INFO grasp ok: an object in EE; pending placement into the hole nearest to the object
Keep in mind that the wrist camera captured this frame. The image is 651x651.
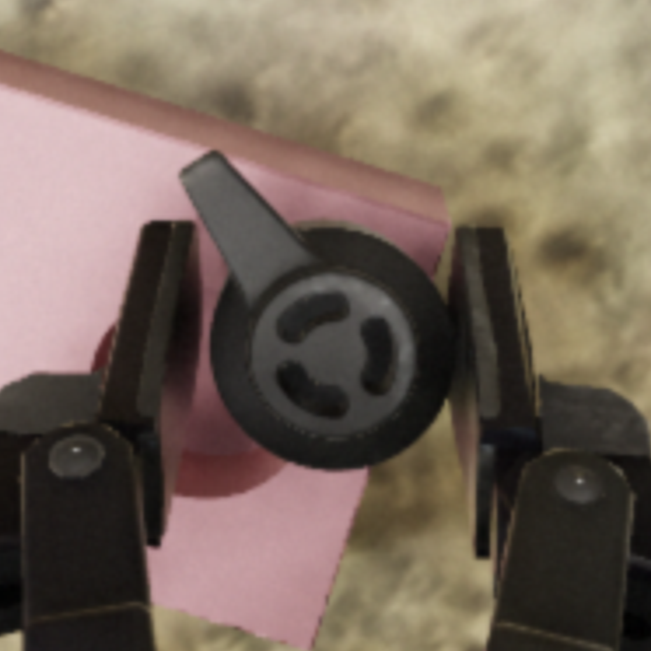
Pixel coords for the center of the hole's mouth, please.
[200, 393]

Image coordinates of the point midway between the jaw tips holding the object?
[325, 281]

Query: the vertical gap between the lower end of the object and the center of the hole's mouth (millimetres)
3.3 mm

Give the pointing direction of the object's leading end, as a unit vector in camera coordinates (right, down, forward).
[-0.04, 0.02, 1.00]

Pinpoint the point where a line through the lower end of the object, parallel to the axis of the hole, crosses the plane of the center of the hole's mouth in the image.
[327, 320]

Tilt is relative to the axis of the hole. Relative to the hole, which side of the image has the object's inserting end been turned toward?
Left

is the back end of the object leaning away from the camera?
no

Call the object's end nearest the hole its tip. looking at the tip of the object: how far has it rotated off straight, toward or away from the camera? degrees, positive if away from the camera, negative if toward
+9.9°

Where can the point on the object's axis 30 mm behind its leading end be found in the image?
[338, 351]

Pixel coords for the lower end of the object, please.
[326, 326]

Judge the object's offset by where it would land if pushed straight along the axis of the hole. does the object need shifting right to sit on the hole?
no

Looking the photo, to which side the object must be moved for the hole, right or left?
Left

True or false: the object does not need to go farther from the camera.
False

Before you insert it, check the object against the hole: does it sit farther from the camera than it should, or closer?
Closer
